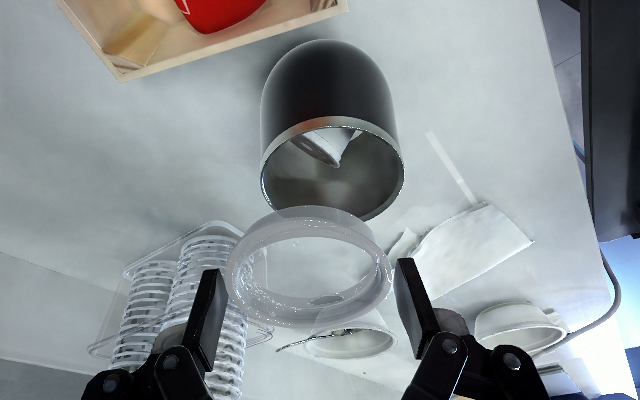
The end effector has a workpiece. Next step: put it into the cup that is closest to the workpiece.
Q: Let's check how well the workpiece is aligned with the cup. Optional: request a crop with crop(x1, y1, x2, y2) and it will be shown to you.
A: crop(120, 20, 430, 330)
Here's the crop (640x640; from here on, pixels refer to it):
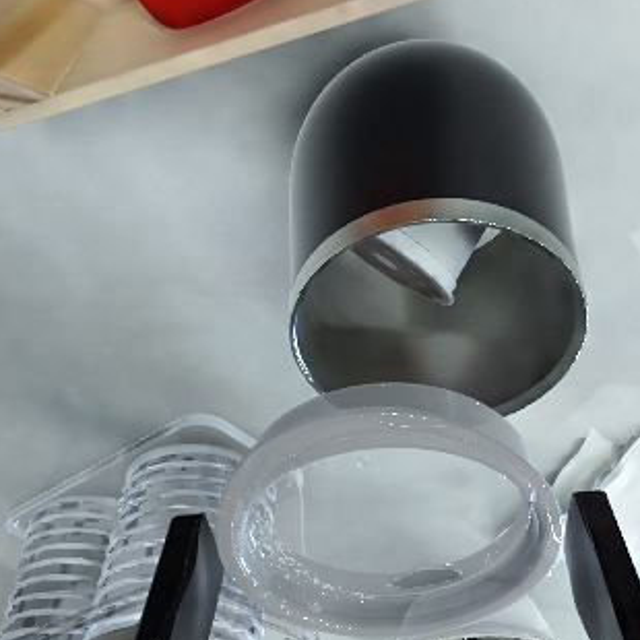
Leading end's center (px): [392, 491]
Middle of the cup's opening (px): [438, 341]
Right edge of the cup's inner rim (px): [580, 334]
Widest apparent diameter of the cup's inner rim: 285 px
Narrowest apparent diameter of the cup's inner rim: 201 px
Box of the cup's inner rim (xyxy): [295, 225, 580, 427]
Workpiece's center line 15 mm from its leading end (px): [393, 542]
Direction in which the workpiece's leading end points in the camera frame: [-0.04, -0.64, 0.77]
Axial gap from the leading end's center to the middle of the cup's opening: 35.2 mm
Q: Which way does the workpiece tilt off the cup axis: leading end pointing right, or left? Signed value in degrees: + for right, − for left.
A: -1
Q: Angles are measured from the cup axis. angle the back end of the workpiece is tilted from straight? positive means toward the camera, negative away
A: +8°
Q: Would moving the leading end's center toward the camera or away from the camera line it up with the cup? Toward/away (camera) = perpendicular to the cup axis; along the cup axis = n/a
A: Toward
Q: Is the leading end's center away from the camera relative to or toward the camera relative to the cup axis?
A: Away
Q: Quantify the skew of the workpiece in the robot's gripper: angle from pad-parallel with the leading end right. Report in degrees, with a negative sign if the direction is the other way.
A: 0
